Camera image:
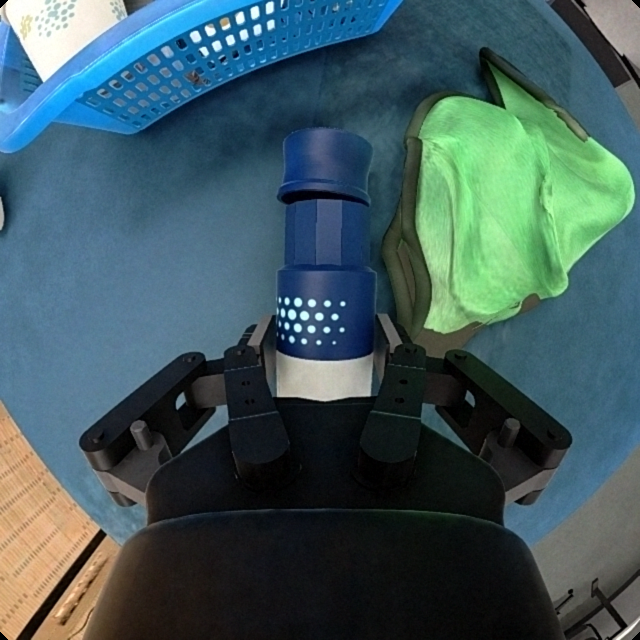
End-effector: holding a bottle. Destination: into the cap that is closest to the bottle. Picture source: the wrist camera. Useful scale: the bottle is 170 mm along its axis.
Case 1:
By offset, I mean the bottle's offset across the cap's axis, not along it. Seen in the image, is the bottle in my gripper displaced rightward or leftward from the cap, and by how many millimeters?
Rightward, 2.7 mm
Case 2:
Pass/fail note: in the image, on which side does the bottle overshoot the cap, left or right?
Right
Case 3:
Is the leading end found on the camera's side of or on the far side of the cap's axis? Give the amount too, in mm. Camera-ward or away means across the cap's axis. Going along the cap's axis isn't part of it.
Hard to tell from this view: somewhere between 13.0 mm to the camera's side and 3.0 mm to the camera's side. A closer look or another angle would help.
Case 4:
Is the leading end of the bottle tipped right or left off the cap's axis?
left
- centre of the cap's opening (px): (323, 202)
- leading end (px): (327, 208)
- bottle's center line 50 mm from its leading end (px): (325, 309)
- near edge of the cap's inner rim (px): (323, 191)
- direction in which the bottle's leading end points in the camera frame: [0.02, -0.99, -0.15]
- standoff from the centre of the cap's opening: 4.1 mm
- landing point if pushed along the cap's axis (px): (328, 200)
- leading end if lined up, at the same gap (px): (322, 210)
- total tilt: 4°
